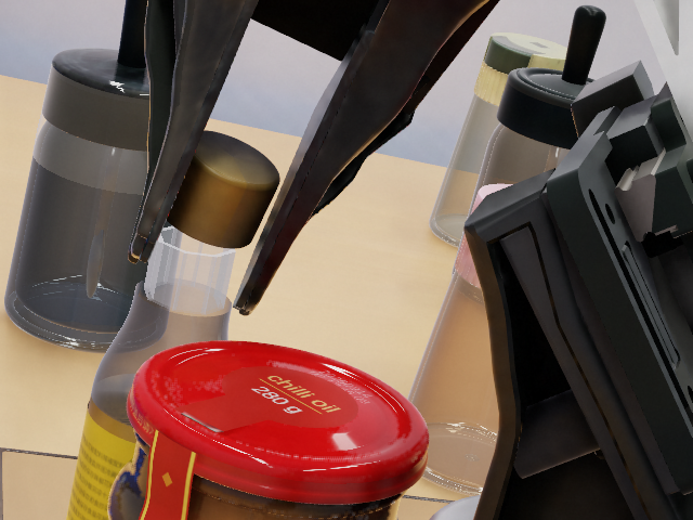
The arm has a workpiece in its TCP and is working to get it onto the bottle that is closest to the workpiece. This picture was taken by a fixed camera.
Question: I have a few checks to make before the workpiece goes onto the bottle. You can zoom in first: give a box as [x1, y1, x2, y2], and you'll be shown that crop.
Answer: [100, 140, 300, 340]
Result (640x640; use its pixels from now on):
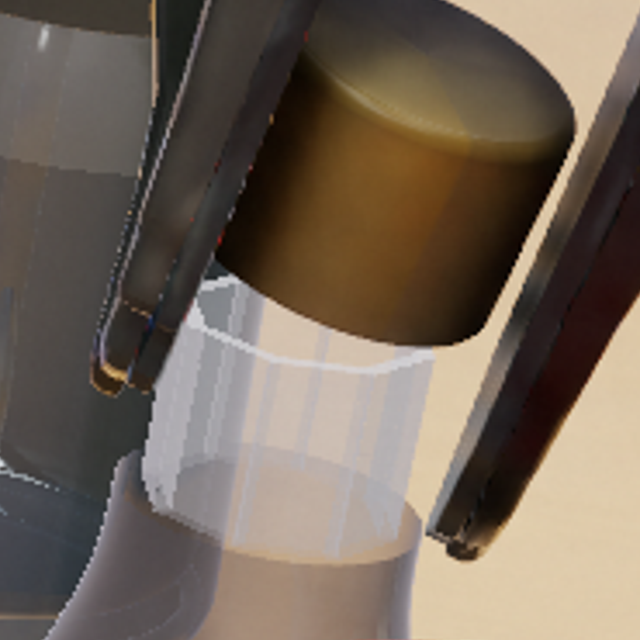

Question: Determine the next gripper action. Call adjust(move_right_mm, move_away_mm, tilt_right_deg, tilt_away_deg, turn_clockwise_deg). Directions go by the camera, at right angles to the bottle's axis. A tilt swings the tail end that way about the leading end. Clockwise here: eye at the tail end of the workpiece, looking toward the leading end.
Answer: adjust(-1.0, -6.9, -12, 7, 0)

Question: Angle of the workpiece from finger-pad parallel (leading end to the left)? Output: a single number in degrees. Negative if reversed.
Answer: -1

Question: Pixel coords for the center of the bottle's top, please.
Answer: x=305, y=323

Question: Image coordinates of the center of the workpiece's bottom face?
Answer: x=332, y=254

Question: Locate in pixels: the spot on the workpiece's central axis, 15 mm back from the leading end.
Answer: x=405, y=97

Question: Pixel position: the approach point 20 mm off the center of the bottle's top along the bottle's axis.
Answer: x=353, y=85

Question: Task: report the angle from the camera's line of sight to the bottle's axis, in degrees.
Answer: 71°

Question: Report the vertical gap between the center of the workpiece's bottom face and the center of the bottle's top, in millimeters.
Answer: 4 mm

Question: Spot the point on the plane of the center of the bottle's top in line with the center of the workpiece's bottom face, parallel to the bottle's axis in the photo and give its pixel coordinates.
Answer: x=323, y=298

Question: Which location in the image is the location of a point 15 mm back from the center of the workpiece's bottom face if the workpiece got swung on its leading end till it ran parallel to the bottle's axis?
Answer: x=368, y=77
